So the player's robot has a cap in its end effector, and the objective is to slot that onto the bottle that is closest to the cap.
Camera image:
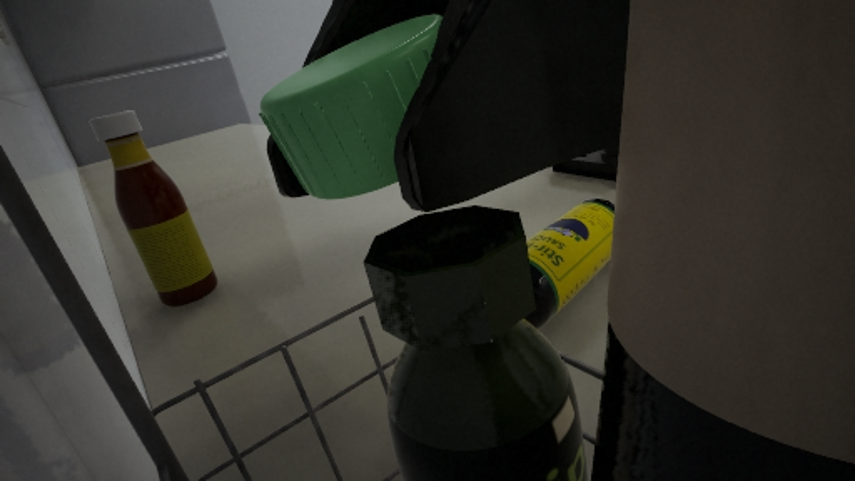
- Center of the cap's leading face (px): (391, 146)
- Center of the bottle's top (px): (443, 235)
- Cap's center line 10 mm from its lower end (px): (369, 98)
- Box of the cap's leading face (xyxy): [305, 101, 482, 201]
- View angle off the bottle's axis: 68°
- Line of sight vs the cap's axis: 72°
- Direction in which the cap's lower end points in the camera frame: [0.38, 0.79, 0.49]
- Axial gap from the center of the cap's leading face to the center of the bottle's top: 16 mm
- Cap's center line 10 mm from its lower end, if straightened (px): (379, 93)
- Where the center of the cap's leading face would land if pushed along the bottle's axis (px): (410, 225)

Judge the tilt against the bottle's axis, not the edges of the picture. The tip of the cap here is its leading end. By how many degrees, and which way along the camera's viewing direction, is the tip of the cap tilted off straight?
8° away from the camera

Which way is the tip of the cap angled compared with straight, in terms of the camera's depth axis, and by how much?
Away from the camera, 8°

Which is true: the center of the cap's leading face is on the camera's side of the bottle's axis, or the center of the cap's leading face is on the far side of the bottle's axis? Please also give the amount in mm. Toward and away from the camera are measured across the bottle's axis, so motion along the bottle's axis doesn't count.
9 mm to the far side

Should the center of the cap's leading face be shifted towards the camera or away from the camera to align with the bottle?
Towards

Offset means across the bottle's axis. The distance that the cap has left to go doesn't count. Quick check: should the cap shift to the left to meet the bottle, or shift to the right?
It should shift to the right.
